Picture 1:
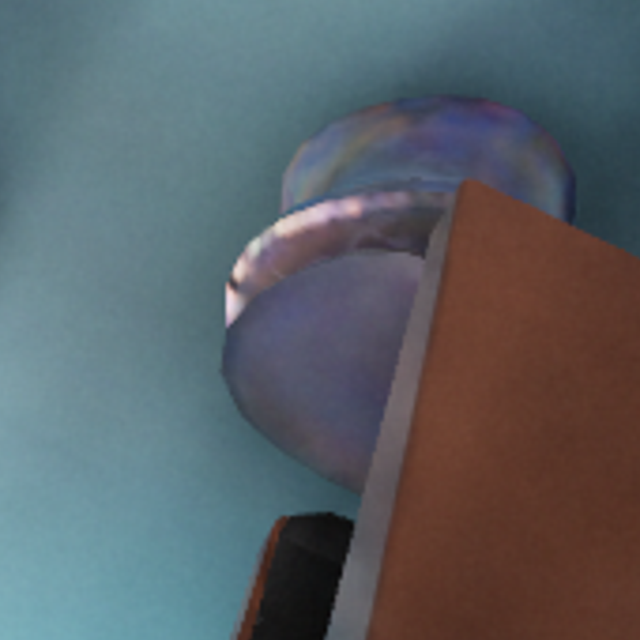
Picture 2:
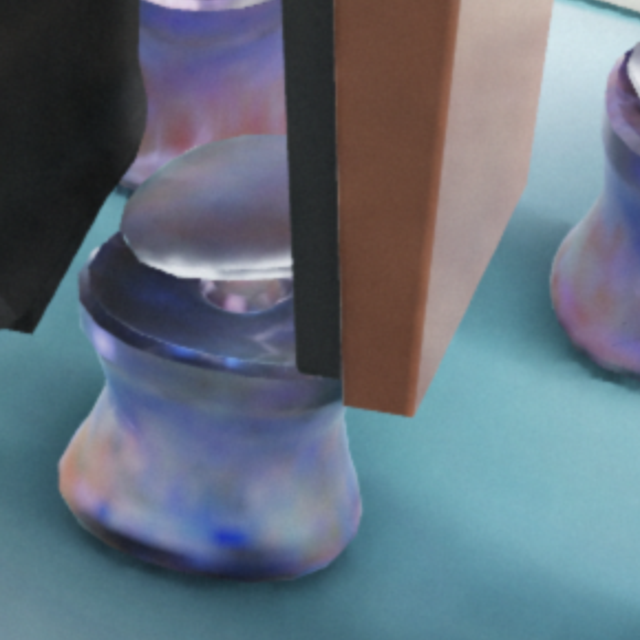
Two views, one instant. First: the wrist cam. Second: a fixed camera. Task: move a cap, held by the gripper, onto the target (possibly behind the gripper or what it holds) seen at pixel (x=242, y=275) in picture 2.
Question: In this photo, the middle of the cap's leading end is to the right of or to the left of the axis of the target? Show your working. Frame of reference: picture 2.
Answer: Leading end at (260, 214), target at (242, 275)
Gap along the axis ≈ 5.4 mm
Pushed straight on, it lands at (251, 275)
Its miss has a component of 9.6 px to the right
Scale that way ≈ 13.82 px/mm
Offset = 9.6 / 13.82 = 0.7 mm
Answer: right
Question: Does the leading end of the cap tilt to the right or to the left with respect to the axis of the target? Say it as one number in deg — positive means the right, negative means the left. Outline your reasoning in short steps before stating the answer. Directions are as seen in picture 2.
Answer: Leading end at (260, 214)
10 mm back along its center line: (259, 87)
If it were straight, that would be at (278, 93)
The difference has a component of 20.3 px to the left
At about 14.82 px/mm, that's 20.3 / 14.82 = 1.4 mm
Its rear end leans asin(1.4 / 10) = 8° that way, so its leading end points to the right
Answer: 8
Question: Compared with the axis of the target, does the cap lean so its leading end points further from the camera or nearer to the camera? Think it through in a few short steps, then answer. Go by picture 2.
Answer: Leading end at (260, 214)
10 mm back along its center line: (259, 87)
If it were straight, that would be at (278, 93)
The difference has a component of 6.1 px further from the camera
At about 7.58 px/mm, that's 6.1 / 7.58 = 0.8 mm
Its rear end leans asin(0.8 / 10) = 5° that way, so its leading end points nearer to the camera
Answer: nearer
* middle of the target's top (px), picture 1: (398, 347)
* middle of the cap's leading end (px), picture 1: (385, 380)
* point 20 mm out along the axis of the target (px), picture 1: (346, 534)
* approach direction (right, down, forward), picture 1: [0.17, -0.57, 0.80]
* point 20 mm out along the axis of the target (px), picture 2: (276, 34)
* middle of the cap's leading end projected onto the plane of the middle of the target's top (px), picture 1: (397, 338)
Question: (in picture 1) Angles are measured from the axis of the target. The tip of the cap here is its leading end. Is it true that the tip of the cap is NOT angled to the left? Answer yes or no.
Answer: yes
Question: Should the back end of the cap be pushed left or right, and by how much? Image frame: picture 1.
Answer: Right, 4°
